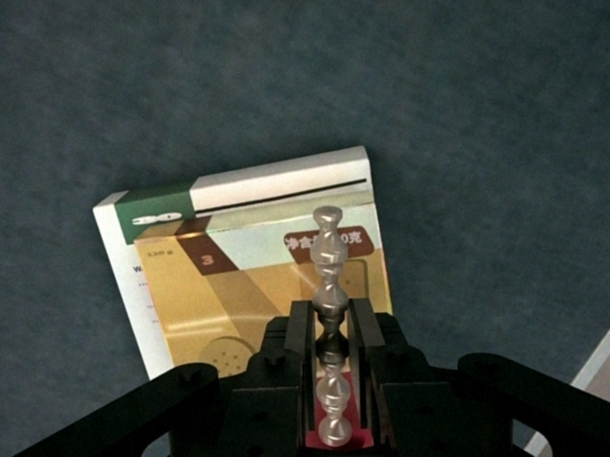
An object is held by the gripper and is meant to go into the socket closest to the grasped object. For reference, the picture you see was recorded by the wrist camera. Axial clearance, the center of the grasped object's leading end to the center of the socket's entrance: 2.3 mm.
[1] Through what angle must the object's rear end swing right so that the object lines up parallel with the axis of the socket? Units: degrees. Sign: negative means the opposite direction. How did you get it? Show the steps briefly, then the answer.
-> Leading end at [335, 436]
50 mm back along its center line: [330, 302]
If it were straight, that would be at [307, 305]
The difference has a component of 23.8 px right
At about 3.32 px/mm, that's 23.8 / 3.32 = 7.2 mm
Its rear end leans asin(7.2 / 50) = 8° that way, so its leading end points left
Answer: -8
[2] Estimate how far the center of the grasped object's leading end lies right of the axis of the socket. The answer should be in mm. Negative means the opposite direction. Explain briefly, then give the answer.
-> Leading end at [335, 436], socket at [346, 440]
Gap along the axis ≈ 2.3 mm
Pushed straight in, it lands at [336, 441]
Its miss has a component of 10.5 px left
Scale that way ≈ 2.99 px/mm
Offset = 10.5 / 2.99 = 3.5 mm
Answer: -3.5
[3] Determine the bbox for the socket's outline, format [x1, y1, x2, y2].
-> [328, 427, 365, 454]
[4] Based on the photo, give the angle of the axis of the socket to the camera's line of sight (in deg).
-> 48 deg
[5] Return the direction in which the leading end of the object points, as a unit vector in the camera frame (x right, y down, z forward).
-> [0.05, 0.94, 0.33]
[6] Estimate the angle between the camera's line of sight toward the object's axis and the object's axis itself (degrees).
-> 48 deg
